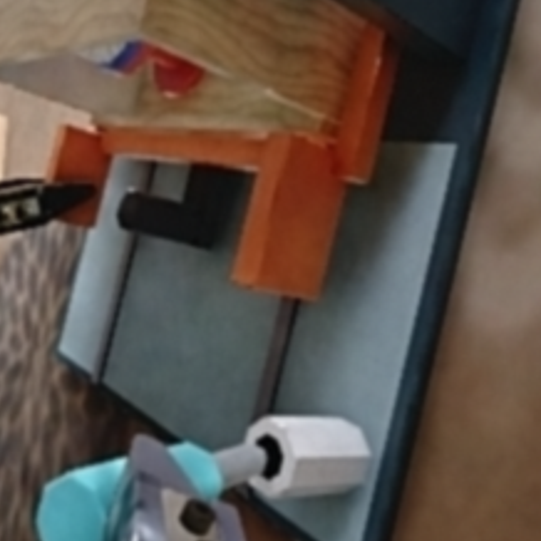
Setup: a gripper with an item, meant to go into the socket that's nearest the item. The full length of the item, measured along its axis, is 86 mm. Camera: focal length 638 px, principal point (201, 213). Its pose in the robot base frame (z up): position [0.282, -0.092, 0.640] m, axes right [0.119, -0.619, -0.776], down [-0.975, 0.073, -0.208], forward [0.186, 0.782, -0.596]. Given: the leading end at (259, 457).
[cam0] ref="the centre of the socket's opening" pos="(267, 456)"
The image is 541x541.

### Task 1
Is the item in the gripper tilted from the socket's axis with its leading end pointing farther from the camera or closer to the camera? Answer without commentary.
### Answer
farther
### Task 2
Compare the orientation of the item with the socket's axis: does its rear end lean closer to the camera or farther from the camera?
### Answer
closer
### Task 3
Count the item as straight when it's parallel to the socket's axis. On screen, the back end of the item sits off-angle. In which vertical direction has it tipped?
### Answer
Down
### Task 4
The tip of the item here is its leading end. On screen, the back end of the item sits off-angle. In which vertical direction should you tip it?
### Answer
Up
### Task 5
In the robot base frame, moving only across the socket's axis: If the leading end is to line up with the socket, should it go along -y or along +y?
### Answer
+y
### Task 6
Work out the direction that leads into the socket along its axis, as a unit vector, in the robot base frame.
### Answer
[0.00, 0.00, -1.00]
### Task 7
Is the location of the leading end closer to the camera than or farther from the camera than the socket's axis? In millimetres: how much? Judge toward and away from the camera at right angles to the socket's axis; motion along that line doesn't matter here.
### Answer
2 mm closer
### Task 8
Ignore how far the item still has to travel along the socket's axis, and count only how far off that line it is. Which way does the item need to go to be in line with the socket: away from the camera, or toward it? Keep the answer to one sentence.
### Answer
It needs to go away from the camera.
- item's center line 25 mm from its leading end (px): (220, 471)
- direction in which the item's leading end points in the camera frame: [0.50, 0.18, 0.85]
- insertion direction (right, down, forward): [0.78, 0.21, 0.60]
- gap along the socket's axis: 5 mm
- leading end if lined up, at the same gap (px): (255, 457)
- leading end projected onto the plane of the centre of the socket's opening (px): (271, 457)
